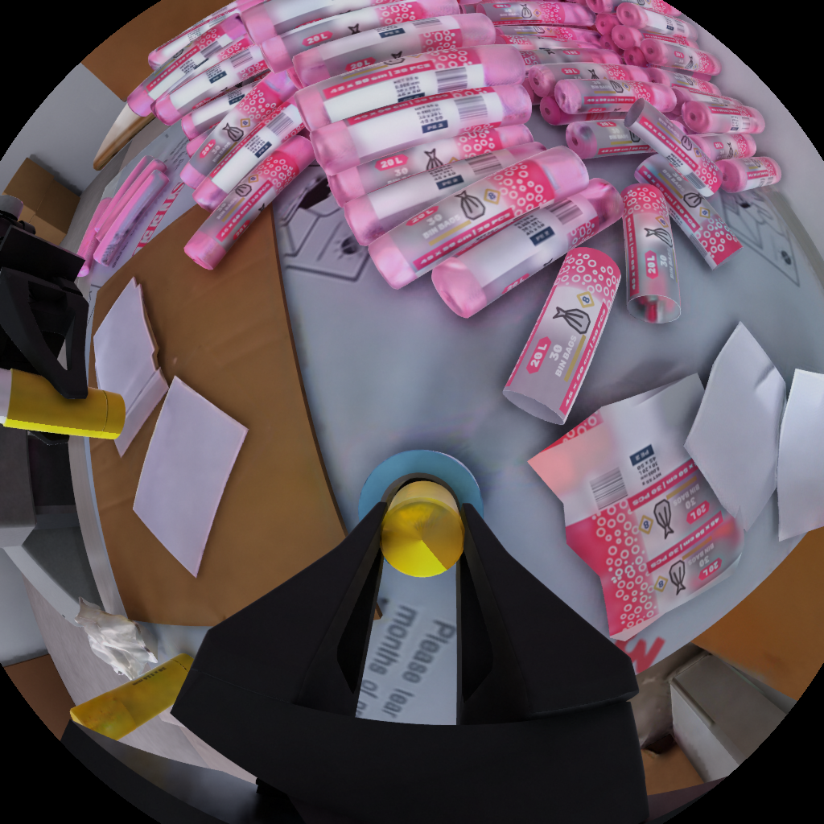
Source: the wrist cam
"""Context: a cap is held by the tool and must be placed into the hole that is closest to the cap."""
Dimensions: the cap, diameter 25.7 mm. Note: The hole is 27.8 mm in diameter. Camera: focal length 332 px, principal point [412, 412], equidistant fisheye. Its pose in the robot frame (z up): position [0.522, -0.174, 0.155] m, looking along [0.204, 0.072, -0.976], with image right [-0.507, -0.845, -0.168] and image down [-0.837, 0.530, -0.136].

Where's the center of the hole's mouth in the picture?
[419, 513]

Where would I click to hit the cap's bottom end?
[423, 514]

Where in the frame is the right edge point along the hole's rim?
[455, 513]

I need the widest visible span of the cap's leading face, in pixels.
68 px

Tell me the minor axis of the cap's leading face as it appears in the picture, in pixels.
64 px

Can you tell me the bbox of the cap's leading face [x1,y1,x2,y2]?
[389, 480, 457, 545]

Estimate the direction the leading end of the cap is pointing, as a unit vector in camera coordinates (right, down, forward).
[0.05, 0.04, 1.00]

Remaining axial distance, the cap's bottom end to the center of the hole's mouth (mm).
Hard to tell from nearly end-on: probably 0 to 14 mm. A side view would settle it.

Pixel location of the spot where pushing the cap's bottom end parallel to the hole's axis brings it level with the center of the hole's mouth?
[424, 513]

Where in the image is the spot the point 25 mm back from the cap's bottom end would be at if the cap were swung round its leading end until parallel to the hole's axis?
[412, 527]

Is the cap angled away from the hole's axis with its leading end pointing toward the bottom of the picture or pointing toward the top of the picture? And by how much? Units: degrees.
Up, 6°

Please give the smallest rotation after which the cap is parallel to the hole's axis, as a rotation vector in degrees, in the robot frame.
[-3, 9, 0]

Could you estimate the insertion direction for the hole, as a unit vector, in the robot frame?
[0.00, 0.00, -1.00]

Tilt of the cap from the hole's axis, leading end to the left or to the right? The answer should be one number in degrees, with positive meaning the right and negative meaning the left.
-7

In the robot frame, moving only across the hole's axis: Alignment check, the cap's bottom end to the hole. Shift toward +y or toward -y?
+y
